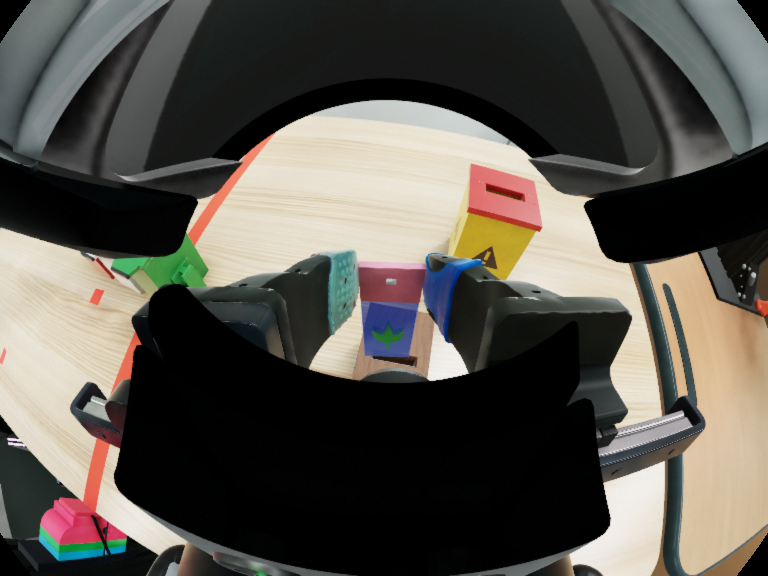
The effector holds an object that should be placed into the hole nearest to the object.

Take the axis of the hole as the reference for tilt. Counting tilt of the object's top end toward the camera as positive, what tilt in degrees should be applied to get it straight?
6°
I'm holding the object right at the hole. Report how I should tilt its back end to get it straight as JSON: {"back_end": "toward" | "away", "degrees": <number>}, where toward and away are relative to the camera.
{"back_end": "toward", "degrees": 6}
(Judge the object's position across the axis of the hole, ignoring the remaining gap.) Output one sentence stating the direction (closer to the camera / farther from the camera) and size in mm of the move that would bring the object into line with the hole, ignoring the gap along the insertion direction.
Move it 4.5 mm farther from the camera.
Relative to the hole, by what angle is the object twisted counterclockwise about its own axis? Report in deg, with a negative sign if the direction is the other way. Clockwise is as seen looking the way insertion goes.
9
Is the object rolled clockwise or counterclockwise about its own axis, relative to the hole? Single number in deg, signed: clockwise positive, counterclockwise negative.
-9
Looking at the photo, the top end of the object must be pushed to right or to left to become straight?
right
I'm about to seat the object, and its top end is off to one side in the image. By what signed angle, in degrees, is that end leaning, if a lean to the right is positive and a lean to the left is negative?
-3°
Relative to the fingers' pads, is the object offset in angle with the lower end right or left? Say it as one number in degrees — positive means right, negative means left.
-2
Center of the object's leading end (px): (386, 354)
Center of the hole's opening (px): (393, 358)
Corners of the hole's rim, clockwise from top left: (372, 349), (417, 357), (415, 366), (370, 358)
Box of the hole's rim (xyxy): [370, 349, 417, 366]
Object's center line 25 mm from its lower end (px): (388, 332)
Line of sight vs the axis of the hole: 20°
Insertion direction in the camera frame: [-0.06, 0.54, 0.84]
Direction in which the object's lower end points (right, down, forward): [-0.02, 0.62, 0.78]
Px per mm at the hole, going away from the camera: 1.5
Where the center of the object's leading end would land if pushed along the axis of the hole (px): (385, 362)
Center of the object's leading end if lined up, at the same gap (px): (396, 349)
